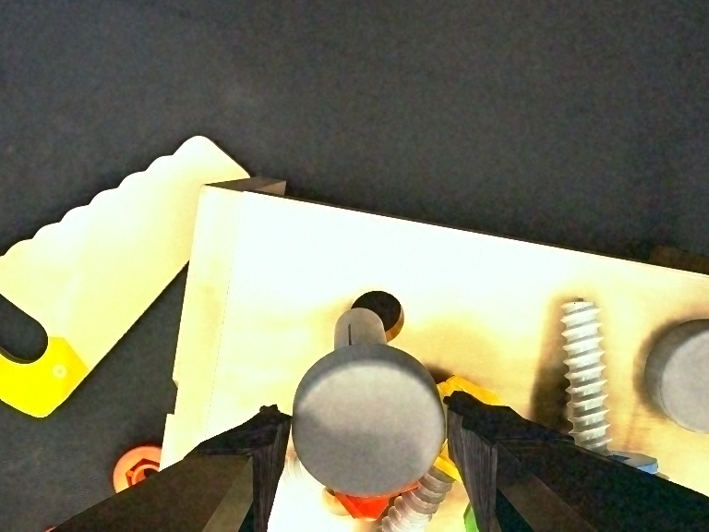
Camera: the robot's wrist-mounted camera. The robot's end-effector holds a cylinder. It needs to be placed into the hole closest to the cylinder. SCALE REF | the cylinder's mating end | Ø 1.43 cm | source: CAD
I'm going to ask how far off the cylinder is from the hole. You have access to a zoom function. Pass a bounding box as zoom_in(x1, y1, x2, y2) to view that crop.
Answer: zoom_in(300, 270, 460, 430)
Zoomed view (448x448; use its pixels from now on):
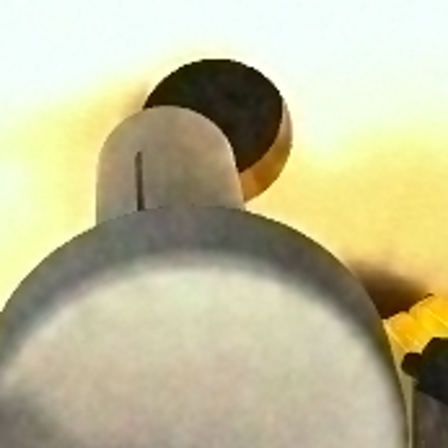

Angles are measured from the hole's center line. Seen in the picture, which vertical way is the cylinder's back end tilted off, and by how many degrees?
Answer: Down, 8.3°

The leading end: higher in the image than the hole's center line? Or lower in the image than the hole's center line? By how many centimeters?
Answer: 0.22 cm lower

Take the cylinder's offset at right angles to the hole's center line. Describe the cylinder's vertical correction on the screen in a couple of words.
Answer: Move it up

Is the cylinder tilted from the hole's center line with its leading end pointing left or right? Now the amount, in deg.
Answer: 0.5 deg left
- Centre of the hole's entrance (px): [215, 134]
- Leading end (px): [165, 169]
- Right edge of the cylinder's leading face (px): [235, 168]
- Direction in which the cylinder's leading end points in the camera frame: [-0.03, -0.30, 0.95]
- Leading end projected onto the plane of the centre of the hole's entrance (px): [164, 154]
